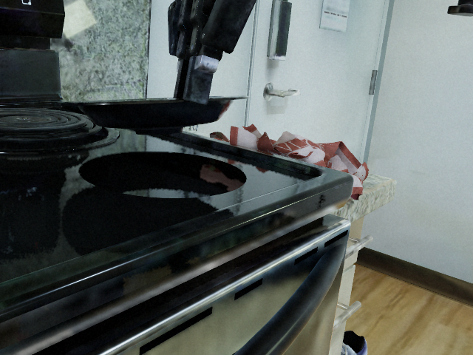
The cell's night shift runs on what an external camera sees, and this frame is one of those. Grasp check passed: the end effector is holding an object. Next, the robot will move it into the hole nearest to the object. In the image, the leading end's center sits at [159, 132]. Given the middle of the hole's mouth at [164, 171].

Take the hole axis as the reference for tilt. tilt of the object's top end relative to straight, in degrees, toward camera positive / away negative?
-6°
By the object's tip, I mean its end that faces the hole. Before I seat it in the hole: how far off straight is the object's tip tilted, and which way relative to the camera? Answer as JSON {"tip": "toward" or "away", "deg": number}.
{"tip": "toward", "deg": 6}
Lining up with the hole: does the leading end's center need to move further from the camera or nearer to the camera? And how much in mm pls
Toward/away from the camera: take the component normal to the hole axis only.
Hard to tell from this view: somewhere between 21.0 mm nearer and 5.0 mm nearer. A closer look or another angle would help.
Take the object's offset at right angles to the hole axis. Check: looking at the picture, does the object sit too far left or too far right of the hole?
Too far left
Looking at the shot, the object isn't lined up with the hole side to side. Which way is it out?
Left
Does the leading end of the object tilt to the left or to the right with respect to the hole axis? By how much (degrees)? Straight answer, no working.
Right, 6°
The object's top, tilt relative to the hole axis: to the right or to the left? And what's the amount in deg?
Left, 6°
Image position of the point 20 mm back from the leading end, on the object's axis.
[158, 113]
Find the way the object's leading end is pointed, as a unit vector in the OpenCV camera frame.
[0.03, 0.98, 0.18]
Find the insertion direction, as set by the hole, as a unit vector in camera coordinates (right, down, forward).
[-0.09, 0.96, 0.27]
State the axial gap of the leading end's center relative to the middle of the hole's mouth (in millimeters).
39.1 mm
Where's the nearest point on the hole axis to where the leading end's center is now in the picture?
[166, 134]
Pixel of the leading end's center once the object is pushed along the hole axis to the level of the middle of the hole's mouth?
[158, 168]
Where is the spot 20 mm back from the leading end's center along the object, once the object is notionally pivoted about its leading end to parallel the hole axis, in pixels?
[160, 113]
